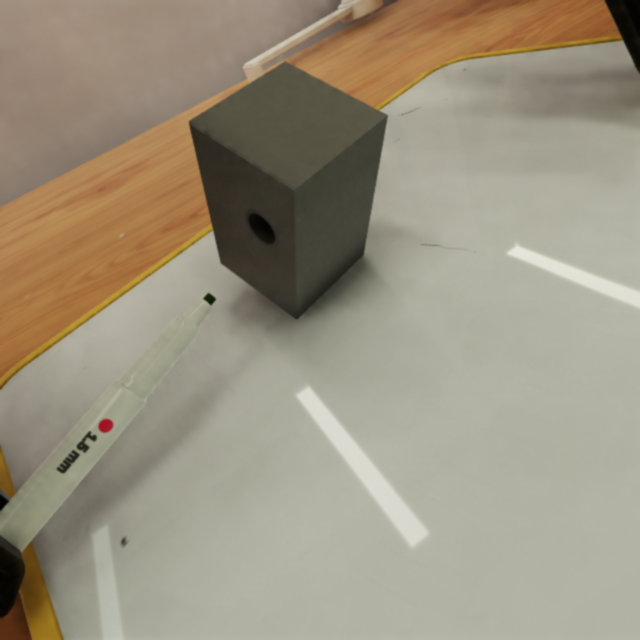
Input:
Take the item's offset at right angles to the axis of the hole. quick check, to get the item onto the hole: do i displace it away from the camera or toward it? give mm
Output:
toward the camera, 2.9 mm
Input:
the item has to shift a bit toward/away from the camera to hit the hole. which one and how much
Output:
toward, 2.9 mm
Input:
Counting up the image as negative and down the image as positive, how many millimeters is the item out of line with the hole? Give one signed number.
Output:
+5.6 mm
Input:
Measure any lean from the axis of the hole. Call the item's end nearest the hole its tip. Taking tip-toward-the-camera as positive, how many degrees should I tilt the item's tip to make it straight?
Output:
-6 degrees
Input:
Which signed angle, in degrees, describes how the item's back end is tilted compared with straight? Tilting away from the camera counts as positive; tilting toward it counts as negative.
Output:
+6°
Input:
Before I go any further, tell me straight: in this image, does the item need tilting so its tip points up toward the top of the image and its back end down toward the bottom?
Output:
No
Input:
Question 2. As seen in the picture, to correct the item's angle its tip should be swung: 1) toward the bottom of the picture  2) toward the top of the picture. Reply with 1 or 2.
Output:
1
